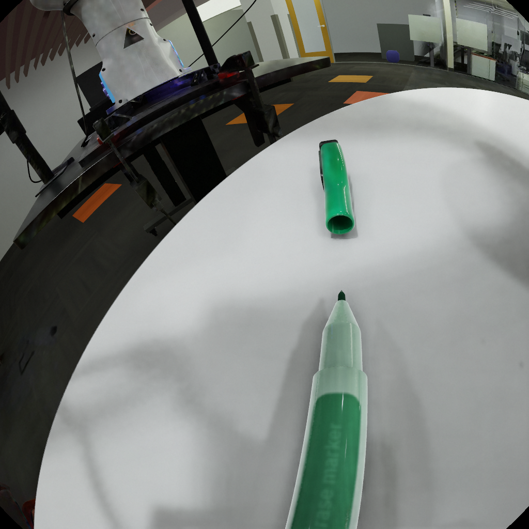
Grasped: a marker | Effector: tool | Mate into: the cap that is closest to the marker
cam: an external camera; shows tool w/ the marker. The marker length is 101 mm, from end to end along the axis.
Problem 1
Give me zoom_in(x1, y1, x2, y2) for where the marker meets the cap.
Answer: zoom_in(210, 80, 500, 370)
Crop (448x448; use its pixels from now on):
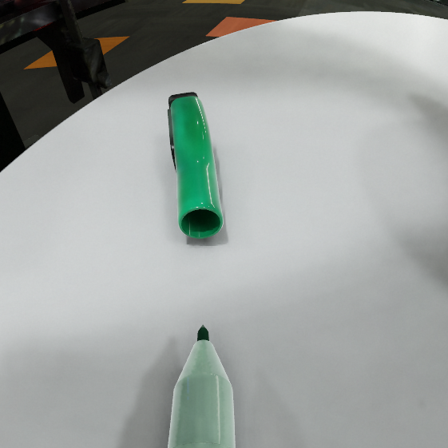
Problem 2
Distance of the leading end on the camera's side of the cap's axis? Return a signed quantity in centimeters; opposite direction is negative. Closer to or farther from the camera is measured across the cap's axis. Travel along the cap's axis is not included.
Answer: 0.7
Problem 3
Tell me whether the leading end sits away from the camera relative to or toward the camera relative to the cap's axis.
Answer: toward
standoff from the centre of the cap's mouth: 3.0 cm
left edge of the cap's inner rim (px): (181, 225)
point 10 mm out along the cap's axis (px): (204, 258)
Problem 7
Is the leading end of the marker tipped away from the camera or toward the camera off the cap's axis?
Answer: away
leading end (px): (202, 324)
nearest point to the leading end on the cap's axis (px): (209, 343)
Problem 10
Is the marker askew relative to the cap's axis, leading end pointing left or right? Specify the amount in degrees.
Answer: right, 1°
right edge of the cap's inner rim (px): (220, 222)
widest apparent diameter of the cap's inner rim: 39 px
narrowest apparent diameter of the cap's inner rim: 28 px
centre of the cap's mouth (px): (200, 223)
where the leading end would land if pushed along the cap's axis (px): (193, 201)
